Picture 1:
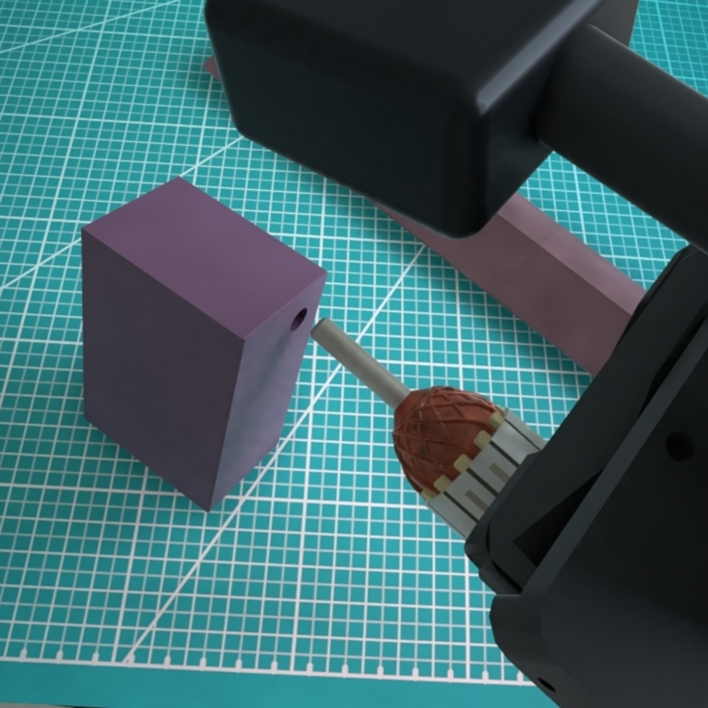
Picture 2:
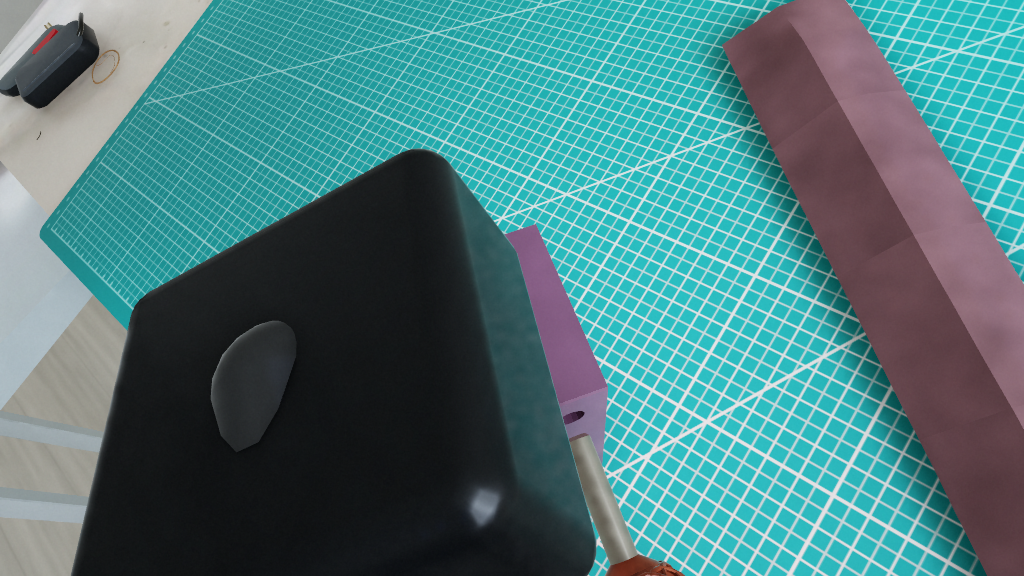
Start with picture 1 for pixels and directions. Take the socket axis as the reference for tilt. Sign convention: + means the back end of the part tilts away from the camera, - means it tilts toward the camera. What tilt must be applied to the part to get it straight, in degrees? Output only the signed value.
-10

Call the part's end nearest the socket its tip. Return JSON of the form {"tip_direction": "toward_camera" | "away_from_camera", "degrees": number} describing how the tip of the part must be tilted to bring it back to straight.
{"tip_direction": "away_from_camera", "degrees": 10}

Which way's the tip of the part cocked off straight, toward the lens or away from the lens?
Toward

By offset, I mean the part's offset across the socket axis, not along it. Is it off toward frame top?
Yes

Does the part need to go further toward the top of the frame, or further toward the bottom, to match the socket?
Further toward the bottom

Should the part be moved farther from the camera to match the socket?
Yes

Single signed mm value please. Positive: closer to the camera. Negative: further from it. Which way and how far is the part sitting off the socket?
3.0

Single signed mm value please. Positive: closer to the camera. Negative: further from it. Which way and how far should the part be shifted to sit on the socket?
-3.0

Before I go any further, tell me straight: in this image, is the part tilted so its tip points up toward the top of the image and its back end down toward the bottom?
Yes
